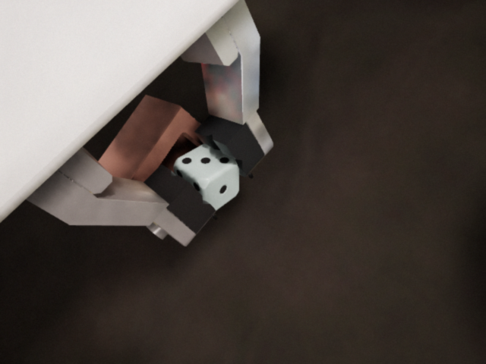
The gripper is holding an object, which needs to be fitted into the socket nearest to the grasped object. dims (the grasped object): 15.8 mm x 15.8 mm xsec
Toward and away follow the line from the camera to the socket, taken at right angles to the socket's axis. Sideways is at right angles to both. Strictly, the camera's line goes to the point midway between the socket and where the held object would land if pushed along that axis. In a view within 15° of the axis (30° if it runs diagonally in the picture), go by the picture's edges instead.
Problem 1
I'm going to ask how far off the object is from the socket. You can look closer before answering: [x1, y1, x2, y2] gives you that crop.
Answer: [110, 90, 230, 210]
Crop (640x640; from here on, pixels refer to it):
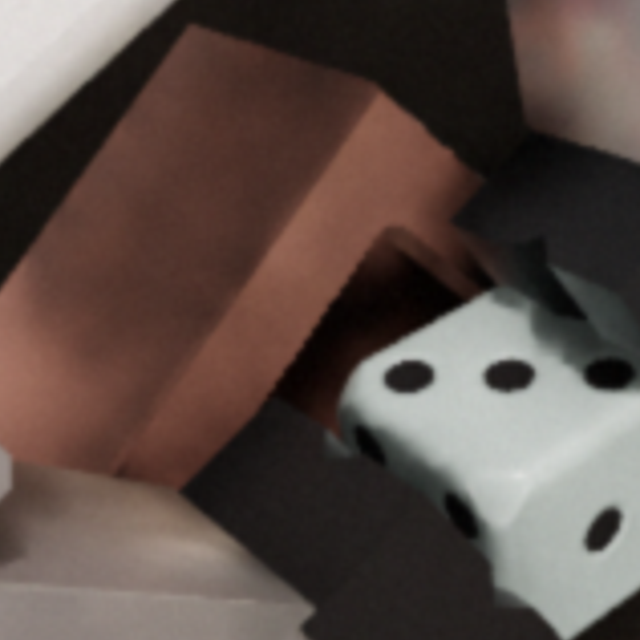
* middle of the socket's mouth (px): (407, 385)
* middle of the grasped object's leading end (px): (439, 413)
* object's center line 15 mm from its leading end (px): (597, 525)
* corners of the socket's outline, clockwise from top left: (391, 215), (550, 345), (421, 539), (244, 430)
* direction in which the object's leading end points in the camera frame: [-0.72, -0.47, 0.50]
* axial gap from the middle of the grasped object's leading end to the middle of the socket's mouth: 5.0 mm
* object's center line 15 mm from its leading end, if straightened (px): (572, 491)
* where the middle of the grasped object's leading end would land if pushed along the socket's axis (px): (400, 391)
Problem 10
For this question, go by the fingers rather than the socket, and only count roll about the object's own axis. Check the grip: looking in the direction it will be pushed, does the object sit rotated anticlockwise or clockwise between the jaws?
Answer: It sits rotated clockwise between the jaws.
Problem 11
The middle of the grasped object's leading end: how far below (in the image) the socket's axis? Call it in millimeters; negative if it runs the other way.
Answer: +0.6
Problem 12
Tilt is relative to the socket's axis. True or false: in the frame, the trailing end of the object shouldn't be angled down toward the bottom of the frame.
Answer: True
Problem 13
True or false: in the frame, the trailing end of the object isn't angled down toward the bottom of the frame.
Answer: False
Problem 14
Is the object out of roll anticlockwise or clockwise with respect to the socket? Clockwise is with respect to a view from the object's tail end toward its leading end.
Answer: clockwise
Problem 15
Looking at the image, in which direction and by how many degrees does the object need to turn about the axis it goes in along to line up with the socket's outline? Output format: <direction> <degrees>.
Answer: counterclockwise 33
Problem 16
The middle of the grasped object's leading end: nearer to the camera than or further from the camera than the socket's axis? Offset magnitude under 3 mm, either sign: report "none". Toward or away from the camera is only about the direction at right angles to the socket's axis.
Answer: none
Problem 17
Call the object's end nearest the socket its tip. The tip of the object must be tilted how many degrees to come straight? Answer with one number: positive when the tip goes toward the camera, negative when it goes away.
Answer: -14°
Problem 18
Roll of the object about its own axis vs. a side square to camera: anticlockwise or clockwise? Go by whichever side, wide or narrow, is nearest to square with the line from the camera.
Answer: clockwise
